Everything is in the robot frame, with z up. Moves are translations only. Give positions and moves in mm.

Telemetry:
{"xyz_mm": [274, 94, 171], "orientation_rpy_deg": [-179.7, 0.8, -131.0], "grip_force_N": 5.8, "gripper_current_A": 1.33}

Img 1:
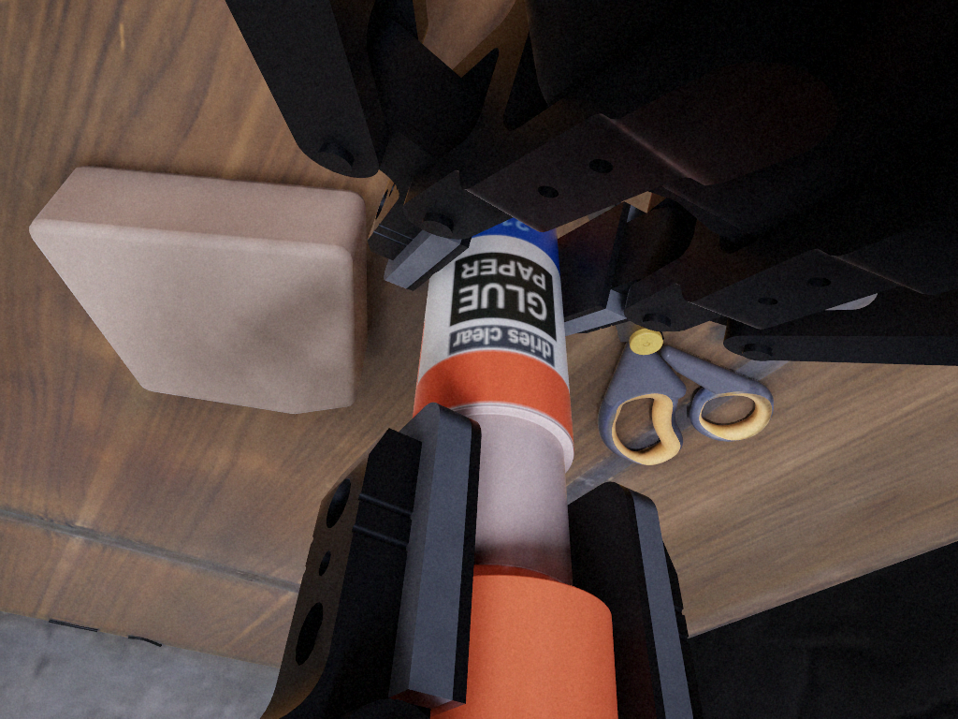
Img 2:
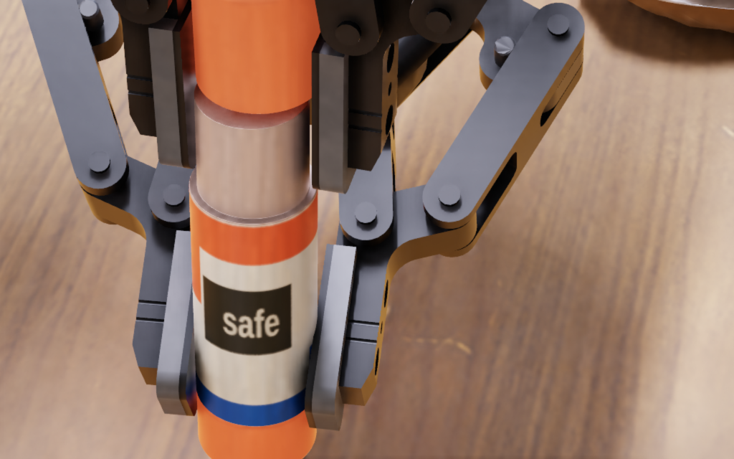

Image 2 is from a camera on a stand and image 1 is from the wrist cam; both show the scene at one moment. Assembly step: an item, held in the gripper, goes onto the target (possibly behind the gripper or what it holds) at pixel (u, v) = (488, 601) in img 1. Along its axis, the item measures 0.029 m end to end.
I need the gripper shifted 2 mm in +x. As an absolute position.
[276, 94, 171]
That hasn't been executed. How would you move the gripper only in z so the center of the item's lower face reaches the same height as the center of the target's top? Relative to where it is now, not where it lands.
[0, 0, -3]
